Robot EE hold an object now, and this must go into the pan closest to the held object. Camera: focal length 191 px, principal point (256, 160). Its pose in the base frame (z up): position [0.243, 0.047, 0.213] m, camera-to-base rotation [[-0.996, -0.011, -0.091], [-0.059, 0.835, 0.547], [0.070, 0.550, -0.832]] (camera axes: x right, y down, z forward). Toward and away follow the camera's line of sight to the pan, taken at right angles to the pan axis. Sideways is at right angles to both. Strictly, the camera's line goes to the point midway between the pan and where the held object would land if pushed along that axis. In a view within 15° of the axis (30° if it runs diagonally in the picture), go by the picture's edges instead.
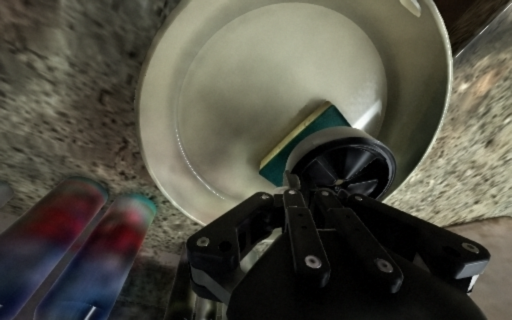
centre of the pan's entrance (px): (293, 154)
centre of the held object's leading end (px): (330, 166)
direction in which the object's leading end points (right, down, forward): [-0.05, -0.52, 0.85]
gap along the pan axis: 10.9 mm
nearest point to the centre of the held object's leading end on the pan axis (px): (296, 160)
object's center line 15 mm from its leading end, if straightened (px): (337, 176)
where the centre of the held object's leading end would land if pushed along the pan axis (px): (326, 160)
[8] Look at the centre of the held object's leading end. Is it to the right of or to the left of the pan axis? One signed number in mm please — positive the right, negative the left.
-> 25.3
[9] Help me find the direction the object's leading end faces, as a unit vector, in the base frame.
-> [-0.02, 0.03, -1.00]
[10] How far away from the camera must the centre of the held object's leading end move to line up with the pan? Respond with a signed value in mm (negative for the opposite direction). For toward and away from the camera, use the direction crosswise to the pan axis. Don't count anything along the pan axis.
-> -26.3
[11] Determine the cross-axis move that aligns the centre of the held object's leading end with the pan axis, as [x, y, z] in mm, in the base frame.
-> [35.9, -6.5, 0.0]
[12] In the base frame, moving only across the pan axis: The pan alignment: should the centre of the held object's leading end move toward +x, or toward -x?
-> +x
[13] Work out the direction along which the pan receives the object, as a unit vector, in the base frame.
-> [0.00, 0.00, -1.00]
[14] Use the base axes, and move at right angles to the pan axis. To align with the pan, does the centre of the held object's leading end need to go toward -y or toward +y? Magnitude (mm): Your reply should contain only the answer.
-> 6.5 mm -y
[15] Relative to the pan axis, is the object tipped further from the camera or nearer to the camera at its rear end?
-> nearer
